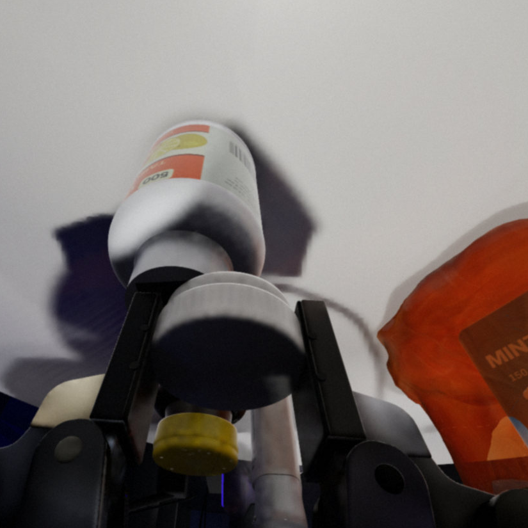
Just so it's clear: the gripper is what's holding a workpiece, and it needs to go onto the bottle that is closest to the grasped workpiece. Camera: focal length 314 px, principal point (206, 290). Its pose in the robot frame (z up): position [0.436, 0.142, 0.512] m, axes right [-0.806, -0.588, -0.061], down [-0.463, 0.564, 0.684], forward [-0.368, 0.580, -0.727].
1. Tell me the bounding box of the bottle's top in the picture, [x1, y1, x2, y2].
[123, 266, 230, 340]

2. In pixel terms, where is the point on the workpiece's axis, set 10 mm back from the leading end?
(226, 349)

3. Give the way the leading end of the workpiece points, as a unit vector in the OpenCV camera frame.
[0.08, -0.65, 0.76]

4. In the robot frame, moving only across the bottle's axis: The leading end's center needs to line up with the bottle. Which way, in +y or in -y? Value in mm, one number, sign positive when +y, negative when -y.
9

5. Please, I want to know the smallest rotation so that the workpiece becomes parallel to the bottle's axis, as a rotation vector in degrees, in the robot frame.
[-2, -2, 0]

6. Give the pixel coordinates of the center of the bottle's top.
(177, 307)

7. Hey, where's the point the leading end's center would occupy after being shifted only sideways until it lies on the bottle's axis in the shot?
(175, 319)

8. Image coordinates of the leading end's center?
(227, 321)

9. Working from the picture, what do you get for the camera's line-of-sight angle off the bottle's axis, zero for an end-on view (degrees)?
47

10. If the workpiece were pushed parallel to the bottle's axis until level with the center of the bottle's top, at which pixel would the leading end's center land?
(228, 309)

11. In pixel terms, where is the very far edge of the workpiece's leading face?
(221, 360)

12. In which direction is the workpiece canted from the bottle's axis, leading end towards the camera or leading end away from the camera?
away

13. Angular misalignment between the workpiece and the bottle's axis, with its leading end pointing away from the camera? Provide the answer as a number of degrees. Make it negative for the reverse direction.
3

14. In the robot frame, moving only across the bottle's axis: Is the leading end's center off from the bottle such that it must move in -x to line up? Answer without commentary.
no

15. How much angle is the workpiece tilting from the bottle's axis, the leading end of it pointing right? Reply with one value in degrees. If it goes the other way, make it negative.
1

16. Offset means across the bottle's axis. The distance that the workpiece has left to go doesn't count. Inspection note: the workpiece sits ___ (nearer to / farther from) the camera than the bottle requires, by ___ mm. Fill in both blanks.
Nearer to, 1 mm
